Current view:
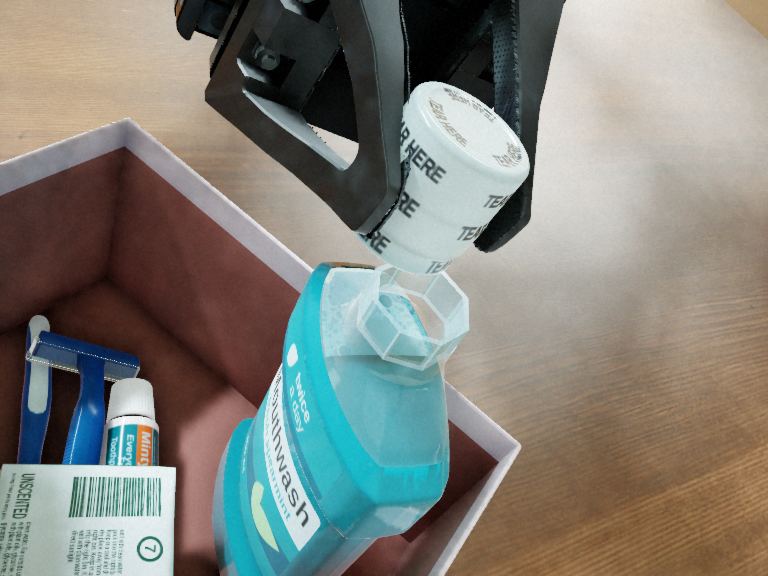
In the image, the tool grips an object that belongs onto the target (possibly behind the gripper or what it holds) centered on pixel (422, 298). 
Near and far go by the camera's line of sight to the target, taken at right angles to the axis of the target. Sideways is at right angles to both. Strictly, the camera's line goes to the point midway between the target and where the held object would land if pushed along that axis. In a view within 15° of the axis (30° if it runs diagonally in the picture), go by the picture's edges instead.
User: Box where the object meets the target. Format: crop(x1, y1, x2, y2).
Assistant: crop(210, 130, 520, 440)
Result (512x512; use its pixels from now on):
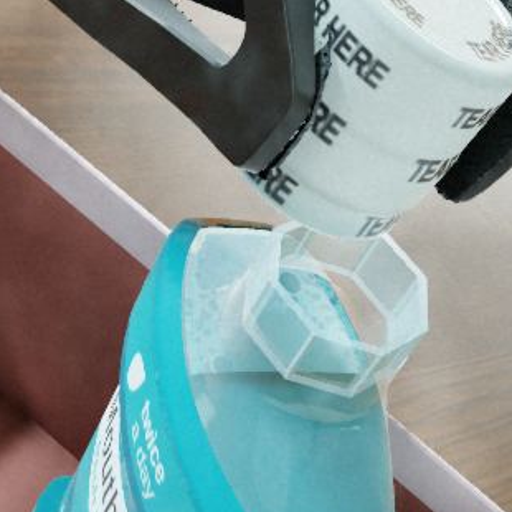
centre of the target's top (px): (350, 278)
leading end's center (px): (307, 161)
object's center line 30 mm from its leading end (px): (428, 9)
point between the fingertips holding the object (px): (389, 174)
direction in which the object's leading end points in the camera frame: [-0.52, 0.62, 0.59]
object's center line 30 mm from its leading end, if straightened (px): (395, 4)
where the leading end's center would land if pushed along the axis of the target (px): (291, 189)

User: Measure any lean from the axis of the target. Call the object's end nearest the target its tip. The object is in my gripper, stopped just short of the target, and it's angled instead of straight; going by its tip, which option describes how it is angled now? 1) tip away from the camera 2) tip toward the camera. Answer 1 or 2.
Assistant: 2

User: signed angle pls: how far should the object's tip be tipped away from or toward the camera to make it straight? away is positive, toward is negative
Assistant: +8°

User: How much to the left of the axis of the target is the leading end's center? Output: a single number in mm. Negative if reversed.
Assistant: 14.4

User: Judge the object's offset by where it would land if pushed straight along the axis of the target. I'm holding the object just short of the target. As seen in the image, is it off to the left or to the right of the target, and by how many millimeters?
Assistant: To the left, 14.4 mm

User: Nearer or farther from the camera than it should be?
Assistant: farther

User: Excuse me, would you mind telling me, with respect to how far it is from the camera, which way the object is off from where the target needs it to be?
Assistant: Too far from the camera

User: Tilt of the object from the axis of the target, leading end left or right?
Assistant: left
